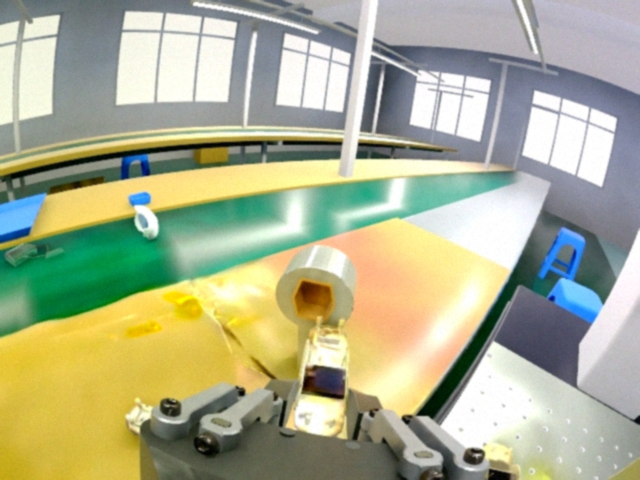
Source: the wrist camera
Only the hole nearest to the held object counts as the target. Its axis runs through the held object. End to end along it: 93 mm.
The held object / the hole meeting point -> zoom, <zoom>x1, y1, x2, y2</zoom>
<zoom>200, 220, 430, 450</zoom>
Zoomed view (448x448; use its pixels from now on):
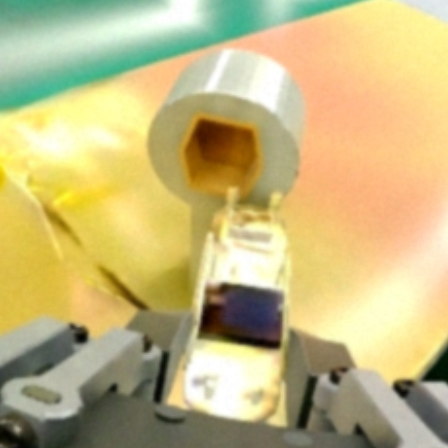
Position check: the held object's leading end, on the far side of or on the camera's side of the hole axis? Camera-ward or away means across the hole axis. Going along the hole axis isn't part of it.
Far side
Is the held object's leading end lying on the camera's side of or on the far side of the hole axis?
Far side
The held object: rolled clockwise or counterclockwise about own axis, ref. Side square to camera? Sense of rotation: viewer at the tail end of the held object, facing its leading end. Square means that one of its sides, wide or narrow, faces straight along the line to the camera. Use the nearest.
Clockwise
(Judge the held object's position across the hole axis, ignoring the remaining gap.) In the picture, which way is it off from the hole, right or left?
right
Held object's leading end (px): [251, 206]
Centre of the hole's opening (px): [220, 158]
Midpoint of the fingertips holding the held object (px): [239, 327]
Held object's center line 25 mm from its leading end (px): [246, 253]
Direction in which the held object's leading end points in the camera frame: [0.09, -0.44, 0.89]
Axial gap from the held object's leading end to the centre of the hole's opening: 5.6 mm
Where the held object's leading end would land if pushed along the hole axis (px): [253, 197]
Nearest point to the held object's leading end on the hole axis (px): [217, 167]
